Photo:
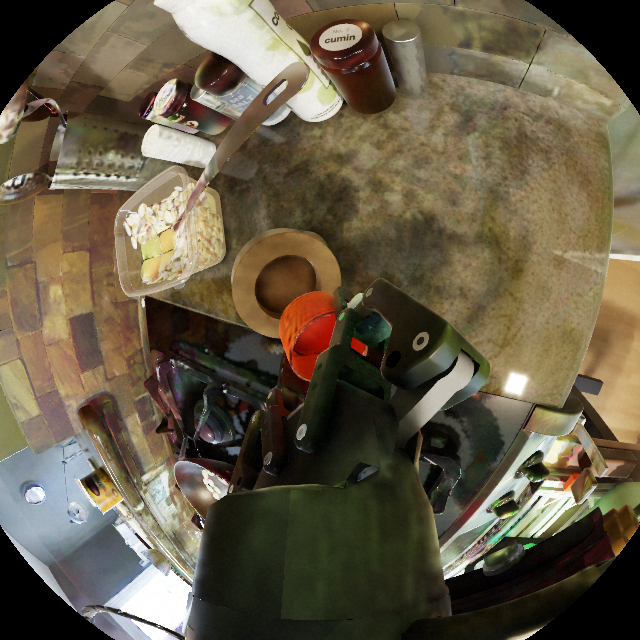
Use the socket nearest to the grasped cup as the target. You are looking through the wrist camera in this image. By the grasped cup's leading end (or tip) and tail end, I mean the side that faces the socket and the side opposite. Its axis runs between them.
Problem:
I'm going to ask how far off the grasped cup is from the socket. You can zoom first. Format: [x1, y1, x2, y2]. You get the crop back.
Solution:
[190, 210, 370, 390]
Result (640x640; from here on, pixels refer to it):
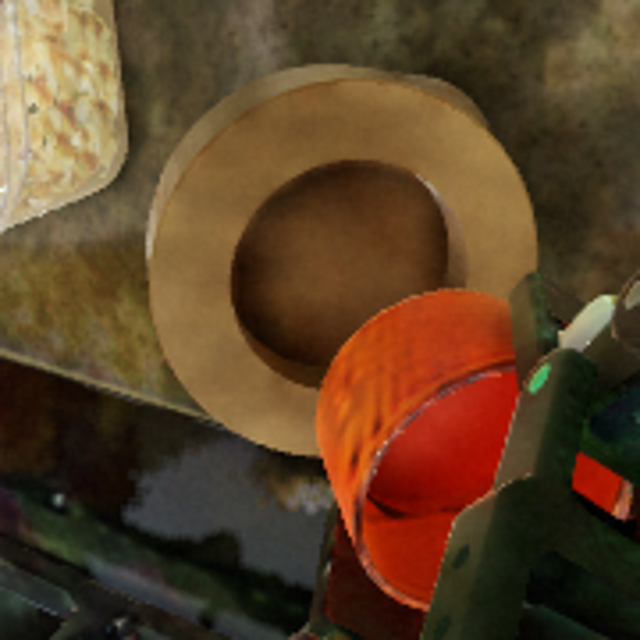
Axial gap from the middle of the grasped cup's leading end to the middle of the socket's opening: 24.6 mm
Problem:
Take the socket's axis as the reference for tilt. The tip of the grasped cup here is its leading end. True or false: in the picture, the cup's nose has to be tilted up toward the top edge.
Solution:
False
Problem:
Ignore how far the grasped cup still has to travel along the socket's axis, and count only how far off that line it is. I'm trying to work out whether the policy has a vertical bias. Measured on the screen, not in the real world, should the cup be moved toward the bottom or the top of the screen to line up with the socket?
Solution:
Top
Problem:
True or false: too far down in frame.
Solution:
True
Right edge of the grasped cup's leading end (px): x=547, y=381
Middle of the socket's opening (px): x=352, y=280
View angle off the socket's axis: 23°
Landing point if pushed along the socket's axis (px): x=402, y=354
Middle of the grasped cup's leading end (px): x=435, y=401
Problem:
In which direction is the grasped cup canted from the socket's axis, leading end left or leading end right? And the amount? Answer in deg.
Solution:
Left, 2°
